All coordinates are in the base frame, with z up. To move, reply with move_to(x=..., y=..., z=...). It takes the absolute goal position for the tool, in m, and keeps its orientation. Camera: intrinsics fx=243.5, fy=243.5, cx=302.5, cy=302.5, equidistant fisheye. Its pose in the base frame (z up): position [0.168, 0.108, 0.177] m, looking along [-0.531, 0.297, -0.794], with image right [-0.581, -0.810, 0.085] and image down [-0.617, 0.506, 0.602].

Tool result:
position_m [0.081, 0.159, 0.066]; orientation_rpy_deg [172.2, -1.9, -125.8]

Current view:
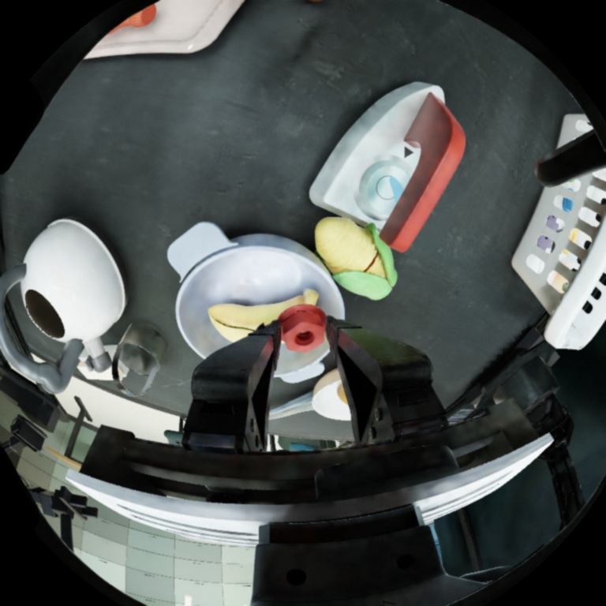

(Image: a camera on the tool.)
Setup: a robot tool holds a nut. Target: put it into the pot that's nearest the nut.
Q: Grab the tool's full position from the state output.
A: [0.081, 0.159, 0.066]

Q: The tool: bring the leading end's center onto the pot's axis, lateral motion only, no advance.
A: move_to(x=0.092, y=0.186, z=0.066)
